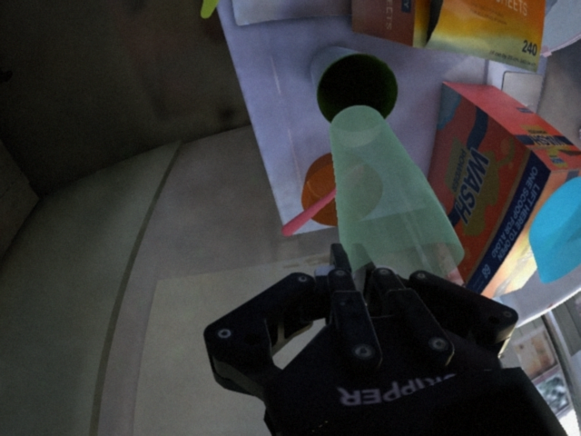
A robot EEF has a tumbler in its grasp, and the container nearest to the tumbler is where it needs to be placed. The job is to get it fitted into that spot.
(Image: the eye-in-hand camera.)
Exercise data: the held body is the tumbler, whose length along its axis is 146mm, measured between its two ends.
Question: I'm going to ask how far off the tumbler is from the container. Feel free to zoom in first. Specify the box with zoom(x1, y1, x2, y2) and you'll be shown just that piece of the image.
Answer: zoom(210, 0, 530, 320)
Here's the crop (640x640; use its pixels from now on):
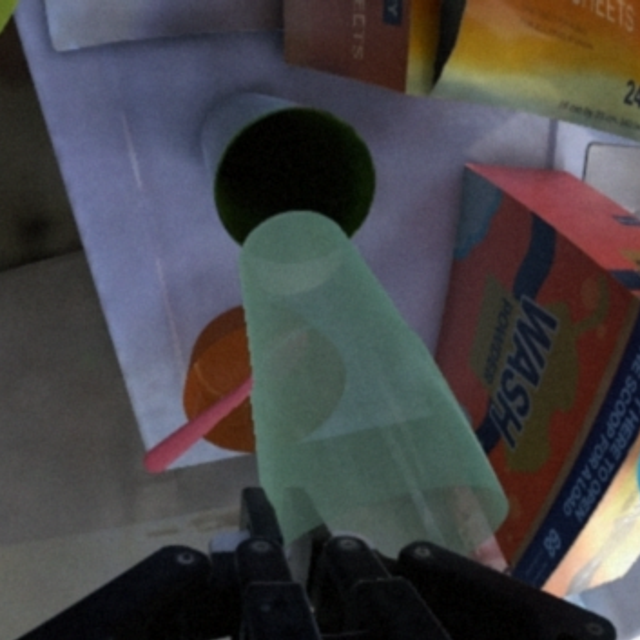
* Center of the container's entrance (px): (298, 188)
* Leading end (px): (293, 256)
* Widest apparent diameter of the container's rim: 159 px
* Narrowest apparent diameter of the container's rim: 148 px
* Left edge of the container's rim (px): (216, 186)
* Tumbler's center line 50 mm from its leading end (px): (321, 329)
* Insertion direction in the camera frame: [-0.07, -0.70, 0.71]
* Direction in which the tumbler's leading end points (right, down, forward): [-0.06, -0.81, 0.58]
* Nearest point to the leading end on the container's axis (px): (303, 194)
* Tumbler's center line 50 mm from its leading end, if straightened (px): (327, 312)
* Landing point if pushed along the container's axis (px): (288, 249)
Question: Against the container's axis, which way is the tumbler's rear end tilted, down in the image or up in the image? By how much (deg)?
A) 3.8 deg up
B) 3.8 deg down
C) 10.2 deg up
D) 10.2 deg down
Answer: D
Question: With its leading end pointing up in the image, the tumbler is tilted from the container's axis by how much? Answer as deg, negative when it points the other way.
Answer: +10.2
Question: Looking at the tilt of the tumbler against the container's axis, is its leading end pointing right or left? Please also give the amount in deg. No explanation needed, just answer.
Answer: Right, 0.6 deg
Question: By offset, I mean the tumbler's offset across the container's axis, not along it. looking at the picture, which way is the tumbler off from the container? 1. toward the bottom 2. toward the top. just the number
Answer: 1
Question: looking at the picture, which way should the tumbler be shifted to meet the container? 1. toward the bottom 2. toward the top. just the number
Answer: 2
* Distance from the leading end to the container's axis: 31.2 mm
